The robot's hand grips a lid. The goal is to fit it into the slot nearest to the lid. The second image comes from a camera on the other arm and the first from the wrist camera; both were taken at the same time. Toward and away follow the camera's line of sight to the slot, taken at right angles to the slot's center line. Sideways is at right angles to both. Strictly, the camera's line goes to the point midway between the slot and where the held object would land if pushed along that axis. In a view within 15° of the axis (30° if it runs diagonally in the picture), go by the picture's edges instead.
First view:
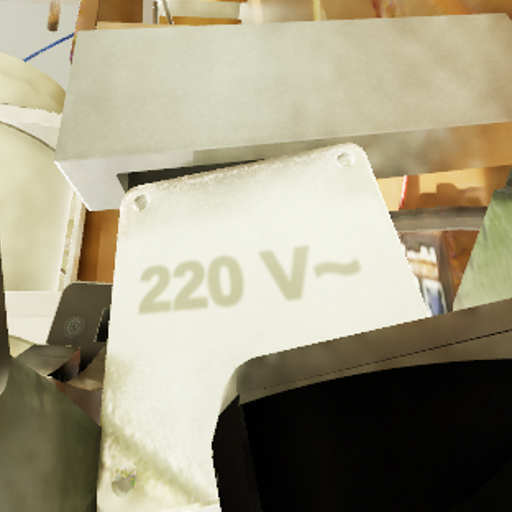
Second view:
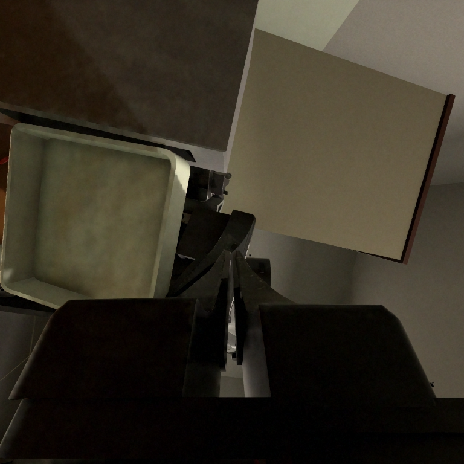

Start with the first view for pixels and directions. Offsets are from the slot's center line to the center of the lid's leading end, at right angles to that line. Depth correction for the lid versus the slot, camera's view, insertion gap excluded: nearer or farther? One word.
farther

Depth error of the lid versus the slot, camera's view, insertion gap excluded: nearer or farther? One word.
nearer

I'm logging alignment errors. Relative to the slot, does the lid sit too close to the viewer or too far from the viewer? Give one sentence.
It sits too close to the viewer.

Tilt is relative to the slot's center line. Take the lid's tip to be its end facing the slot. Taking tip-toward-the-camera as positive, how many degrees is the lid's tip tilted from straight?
-4.7 degrees

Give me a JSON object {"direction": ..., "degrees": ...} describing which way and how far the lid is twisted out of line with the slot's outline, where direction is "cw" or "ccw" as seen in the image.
{"direction": "ccw", "degrees": 11.3}
